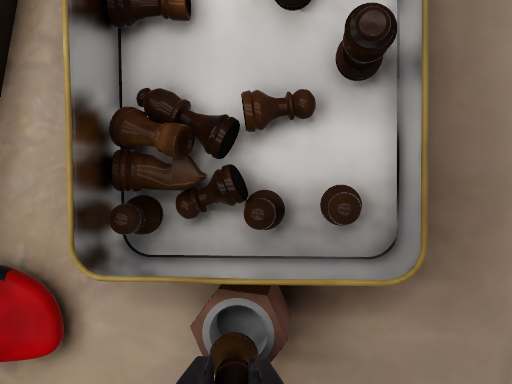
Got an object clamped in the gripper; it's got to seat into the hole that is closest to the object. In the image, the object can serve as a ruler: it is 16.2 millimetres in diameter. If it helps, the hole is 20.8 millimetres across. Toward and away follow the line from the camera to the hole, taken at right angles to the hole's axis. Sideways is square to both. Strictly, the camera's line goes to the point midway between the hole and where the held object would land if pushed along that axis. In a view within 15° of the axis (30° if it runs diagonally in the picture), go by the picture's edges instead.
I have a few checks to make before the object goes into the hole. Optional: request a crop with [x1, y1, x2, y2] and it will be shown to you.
[180, 264, 300, 384]
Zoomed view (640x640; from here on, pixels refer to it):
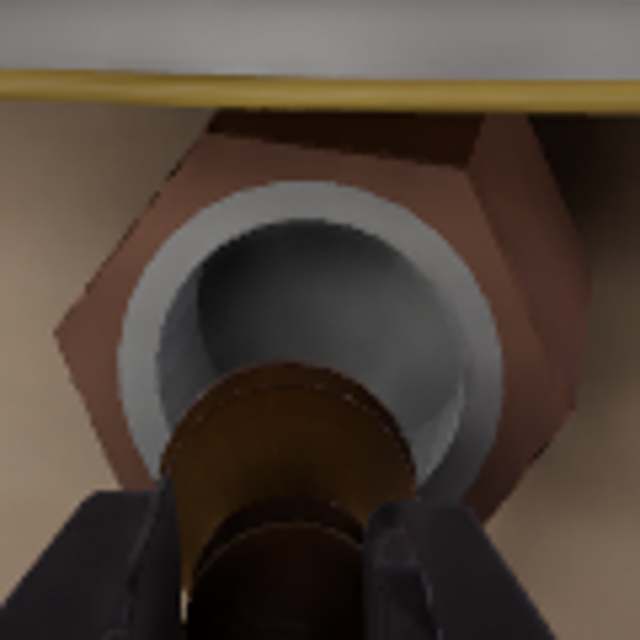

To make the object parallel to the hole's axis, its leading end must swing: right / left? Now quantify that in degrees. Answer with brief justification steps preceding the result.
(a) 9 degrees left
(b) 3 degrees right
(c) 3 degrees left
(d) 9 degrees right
Leading end at (286, 473)
20 mm back along its center line: (290, 607)
If it were straight, that would be at (231, 604)
The difference has a component of 55.2 px right
At about 18.03 px/mm, that's 55.2 / 18.03 = 3.1 mm
Its tail end leans asin(3.1 / 20) = 9° that way, so its leading end points left
Answer: d

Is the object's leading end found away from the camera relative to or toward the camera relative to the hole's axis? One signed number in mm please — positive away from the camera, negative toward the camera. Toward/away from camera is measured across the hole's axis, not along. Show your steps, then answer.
Leading end at (286, 473), hole at (309, 373)
Gap along the axis ≈ 9.2 mm
Pushed straight in, it lands at (308, 423)
Its miss has a component of 45.7 px away from the camera
Scale that way ≈ 14.55 px/mm
Offset = 45.7 / 14.55 = 3.1 mm
Answer: +3.1
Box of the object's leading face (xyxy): [162, 351, 410, 595]
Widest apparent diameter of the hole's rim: 314 px
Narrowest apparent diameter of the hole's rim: 299 px
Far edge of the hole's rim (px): (248, 512)
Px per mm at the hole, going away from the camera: 14.6
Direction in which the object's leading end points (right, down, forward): [-0.05, -0.04, 1.00]
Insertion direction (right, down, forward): [0.11, -0.04, 0.99]
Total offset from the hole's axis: 3.4 mm
